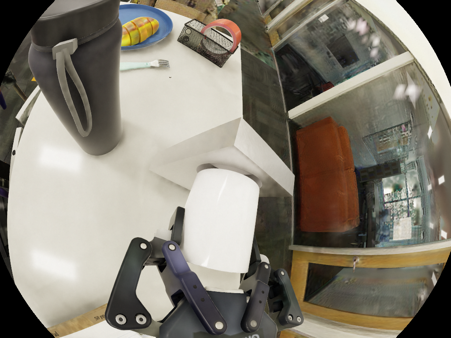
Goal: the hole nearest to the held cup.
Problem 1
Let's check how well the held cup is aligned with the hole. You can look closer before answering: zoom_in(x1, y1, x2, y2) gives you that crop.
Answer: zoom_in(140, 130, 320, 310)
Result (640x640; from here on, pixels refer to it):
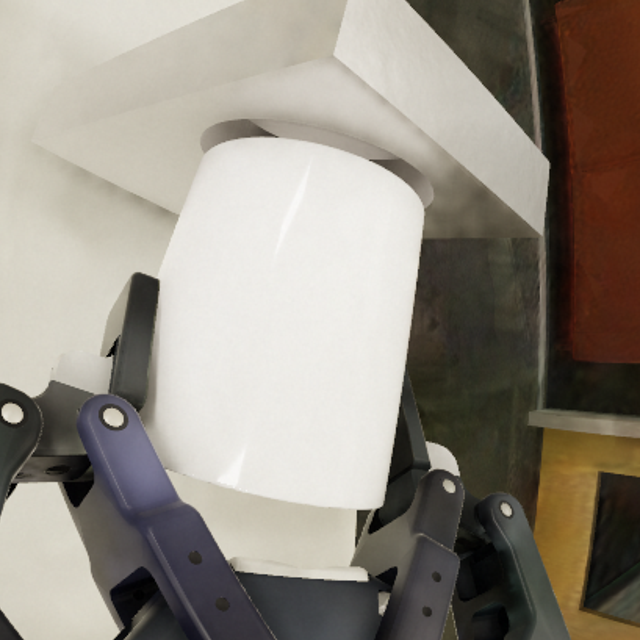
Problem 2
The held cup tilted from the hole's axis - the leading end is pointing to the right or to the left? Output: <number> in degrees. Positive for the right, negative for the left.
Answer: 0
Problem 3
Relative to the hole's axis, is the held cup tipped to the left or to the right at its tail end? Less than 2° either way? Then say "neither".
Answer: neither
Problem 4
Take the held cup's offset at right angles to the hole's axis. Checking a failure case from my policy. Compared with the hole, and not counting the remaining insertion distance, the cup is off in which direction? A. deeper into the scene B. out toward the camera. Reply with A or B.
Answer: B
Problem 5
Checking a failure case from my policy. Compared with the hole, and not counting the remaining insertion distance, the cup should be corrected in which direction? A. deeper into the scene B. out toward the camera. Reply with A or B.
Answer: A
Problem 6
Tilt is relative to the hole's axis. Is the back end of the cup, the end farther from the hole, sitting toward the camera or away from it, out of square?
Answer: Toward the camera
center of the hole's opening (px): [314, 175]
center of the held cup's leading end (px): [311, 194]
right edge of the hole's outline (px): [430, 204]
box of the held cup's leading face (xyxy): [201, 134, 424, 238]
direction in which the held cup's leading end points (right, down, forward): [0.23, -0.86, 0.46]
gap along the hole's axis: 6.9 mm
